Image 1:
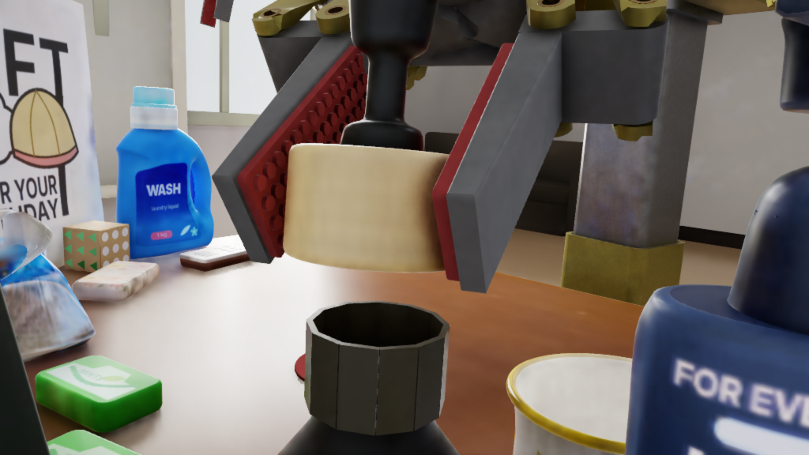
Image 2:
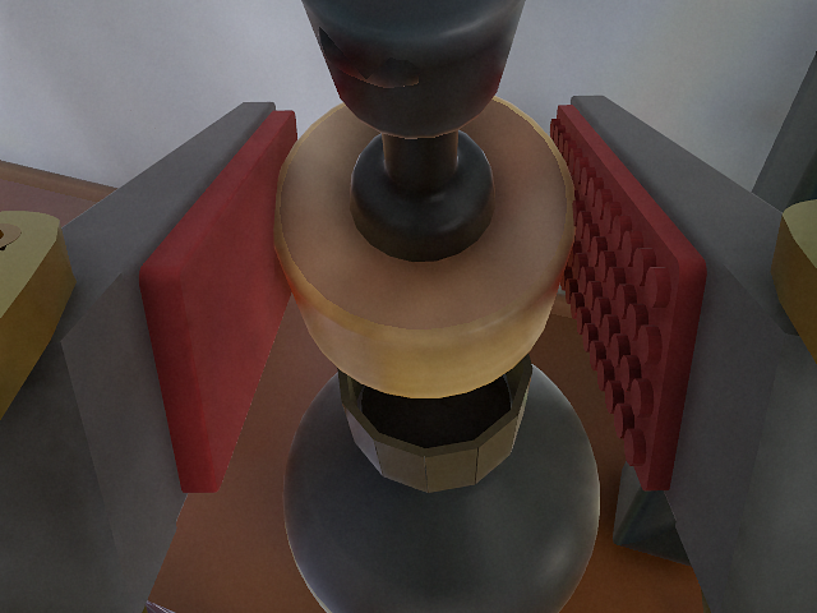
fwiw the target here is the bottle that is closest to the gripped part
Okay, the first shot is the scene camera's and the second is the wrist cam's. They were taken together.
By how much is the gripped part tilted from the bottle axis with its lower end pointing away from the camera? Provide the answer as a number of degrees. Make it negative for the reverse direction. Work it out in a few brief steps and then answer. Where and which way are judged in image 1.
If it were straight, the gripped part would be seen about 77° from end-on
It's seen about 82° from end-on
Its rear end leans 82 - 77 = 5° farther from the camera, so its lower end points closer to the camera
=> -5
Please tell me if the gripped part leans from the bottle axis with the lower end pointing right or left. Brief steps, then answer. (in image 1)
Lower end at [373, 258]
50 mm back along its center line: [392, 13]
If it were straight, that would be at [385, 6]
The difference has a component of 7.2 px right
At about 5.07 px/mm, that's 7.2 / 5.07 = 1.4 mm
Its rear end leans asin(1.4 / 50) = 2° that way, so its lower end points left
=> Left
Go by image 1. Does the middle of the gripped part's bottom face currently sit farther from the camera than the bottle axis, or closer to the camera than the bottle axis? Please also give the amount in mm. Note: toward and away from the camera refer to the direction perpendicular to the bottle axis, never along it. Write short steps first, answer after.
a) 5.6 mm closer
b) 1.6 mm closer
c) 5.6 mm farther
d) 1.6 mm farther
Image 1: lower end at [373, 258], bottle at [378, 322]
Image 2: lower end at [425, 279], bottle at [432, 362]
Let g be the gap along the axis, d the offset away from image 1's camera, and s the offset to the right in image 1
s ≈ -1.7 mm
In image 1 it looks 13.0 mm out along the axis: 0.94 g + 0.33 d = 13.0
In image 2 it looks 12.2 mm out along the axis: 0.44 g - 0.84 d - 0.33 s = 12.2
Solving: g = 15.8 mm, d = -5.6 mm
=> a
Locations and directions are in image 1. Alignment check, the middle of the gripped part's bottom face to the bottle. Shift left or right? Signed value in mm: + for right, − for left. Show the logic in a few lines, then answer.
Lower end at [373, 258], bottle at [378, 322]
Gap along the axis ≈ 15.8 mm
Pushed straight on, it lands at [370, 330]
Its miss has a component of 8.0 px left
Scale that way ≈ 4.6 px/mm
Offset = 8.0 / 4.6 = 1.7 mm
=> 1.7
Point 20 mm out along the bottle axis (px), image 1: [383, 234]
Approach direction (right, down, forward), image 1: [-0.05, 0.98, 0.18]
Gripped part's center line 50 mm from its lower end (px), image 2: [415, 19]
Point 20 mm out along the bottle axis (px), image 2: [429, 298]
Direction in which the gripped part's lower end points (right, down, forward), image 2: [0.04, 0.41, 0.91]
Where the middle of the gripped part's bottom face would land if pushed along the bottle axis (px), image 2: [428, 330]
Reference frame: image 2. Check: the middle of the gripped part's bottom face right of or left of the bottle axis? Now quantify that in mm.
Left, 0.4 mm
